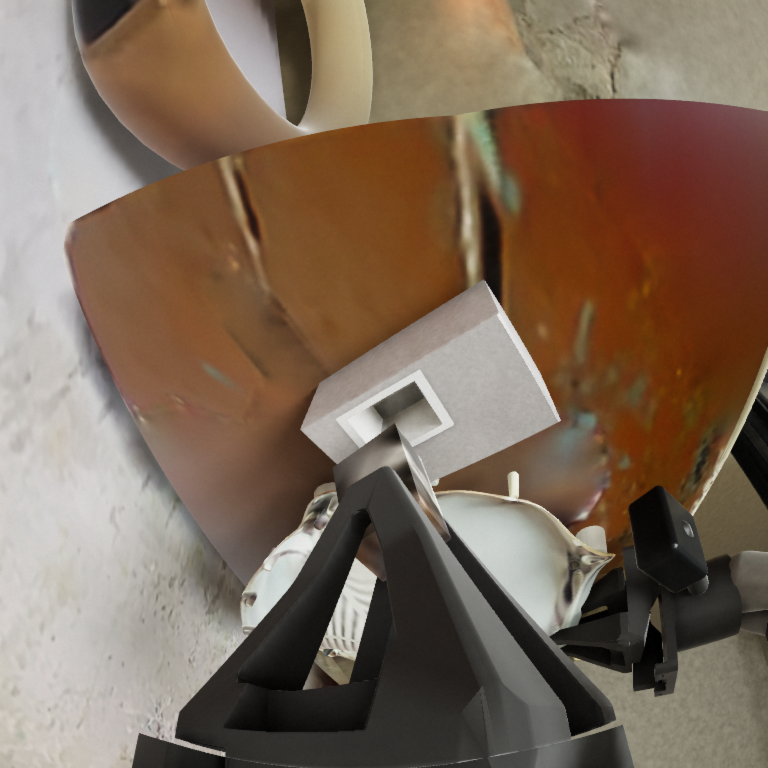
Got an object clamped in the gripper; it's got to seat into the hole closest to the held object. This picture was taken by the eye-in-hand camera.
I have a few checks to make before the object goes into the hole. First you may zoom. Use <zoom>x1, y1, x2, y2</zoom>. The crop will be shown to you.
<zoom>250, 310, 480, 540</zoom>
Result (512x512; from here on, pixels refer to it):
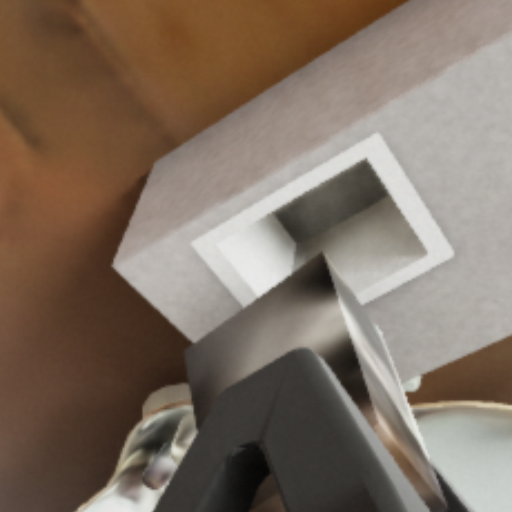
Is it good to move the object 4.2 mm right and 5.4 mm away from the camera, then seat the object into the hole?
No. That move goes the wrong way. Tilt the object's rear end 11° left and 11° away from the camera, pivoting on its leading end. Shift the object 4.2 mm right and 5.4 mm towards the camera. Then guide it straight in.
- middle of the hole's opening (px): (322, 250)
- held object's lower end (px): (283, 341)
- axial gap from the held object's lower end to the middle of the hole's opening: 16.6 mm
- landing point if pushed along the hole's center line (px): (294, 271)
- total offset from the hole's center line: 6.8 mm
